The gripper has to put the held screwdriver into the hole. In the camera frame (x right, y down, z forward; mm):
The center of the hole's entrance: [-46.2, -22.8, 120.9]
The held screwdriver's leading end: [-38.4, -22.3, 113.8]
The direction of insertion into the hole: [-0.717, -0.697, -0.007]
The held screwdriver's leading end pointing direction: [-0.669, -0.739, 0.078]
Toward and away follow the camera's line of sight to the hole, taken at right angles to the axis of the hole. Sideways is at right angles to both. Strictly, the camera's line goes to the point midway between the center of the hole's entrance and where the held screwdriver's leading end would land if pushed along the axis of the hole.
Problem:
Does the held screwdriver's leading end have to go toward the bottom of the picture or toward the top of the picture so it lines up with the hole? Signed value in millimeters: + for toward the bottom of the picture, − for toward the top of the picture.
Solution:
4
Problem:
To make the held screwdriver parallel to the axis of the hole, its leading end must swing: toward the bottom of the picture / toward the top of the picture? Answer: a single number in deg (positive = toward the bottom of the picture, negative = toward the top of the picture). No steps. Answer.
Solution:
4
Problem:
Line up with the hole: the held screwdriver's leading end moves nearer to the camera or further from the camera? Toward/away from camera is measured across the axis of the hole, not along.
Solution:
Further
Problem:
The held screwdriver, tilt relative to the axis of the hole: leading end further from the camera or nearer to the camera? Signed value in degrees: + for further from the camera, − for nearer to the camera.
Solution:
4
